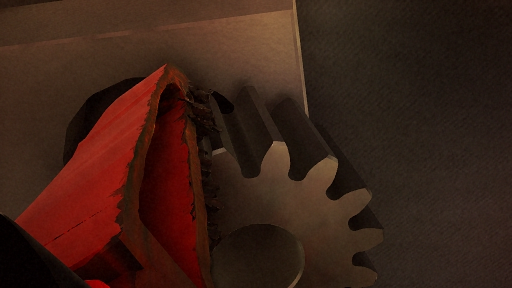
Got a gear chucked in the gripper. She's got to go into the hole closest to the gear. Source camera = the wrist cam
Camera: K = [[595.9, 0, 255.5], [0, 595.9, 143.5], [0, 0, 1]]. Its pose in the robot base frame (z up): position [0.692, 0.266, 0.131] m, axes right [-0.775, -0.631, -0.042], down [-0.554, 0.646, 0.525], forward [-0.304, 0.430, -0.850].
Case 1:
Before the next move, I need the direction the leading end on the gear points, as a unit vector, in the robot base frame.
[0.10, 0.23, -0.97]

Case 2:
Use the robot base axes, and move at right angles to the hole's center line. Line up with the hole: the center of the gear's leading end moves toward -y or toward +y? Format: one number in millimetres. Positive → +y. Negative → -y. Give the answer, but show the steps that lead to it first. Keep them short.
Move to the right ≈ -14.1 mm, along [-0.90, -0.44, 0.00]
Move further from the camera ≈ 6.4 mm, along [-0.44, 0.90, 0.00]
y: -14.1 × -0.44 + 6.4 × 0.9 = 12.0 mm
Answer: 12.0

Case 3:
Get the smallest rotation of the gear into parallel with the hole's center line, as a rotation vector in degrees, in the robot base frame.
[-13, 6, 0]

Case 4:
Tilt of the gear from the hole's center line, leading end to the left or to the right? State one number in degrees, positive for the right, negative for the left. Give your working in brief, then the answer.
Leading end at (232, 188)
20 mm back along its center line: (250, 246)
If it were straight, that would be at (223, 259)
The difference has a component of 23.2 px to the right
At about 6.03 px/mm, that's 23.2 / 6.03 = 3.8 mm
Its rear end leans asin(3.8 / 20) = 11° that way, so its leading end points to the left
Answer: -11

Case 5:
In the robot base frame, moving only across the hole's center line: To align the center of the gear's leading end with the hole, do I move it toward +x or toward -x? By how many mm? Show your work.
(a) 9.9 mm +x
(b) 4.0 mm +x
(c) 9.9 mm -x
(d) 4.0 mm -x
Move to the right ≈ -14.1 mm, along [-0.90, -0.44, 0.00]
Move further from the camera ≈ 6.4 mm, along [-0.44, 0.90, 0.00]
x: -14.1 × -0.9 + 6.4 × -0.44 = 9.9 mm
Answer: a

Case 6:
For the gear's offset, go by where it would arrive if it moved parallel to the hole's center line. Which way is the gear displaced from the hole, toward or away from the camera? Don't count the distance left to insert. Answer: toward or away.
toward

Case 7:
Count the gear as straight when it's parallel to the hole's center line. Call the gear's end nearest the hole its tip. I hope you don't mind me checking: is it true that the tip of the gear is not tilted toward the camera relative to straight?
Yes

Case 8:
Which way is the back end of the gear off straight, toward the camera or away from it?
Toward the camera, by 10°.

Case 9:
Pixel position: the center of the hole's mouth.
(165, 169)

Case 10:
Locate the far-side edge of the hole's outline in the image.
(152, 245)

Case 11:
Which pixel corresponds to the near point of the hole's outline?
(182, 78)

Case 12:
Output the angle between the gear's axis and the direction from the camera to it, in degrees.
30°

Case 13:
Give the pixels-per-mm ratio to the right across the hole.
4.7

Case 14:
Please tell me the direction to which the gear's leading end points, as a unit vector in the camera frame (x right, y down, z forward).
[-0.18, -0.41, 0.89]

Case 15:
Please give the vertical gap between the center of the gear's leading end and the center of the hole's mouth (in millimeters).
10.4 mm

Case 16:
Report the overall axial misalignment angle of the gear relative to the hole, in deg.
15°
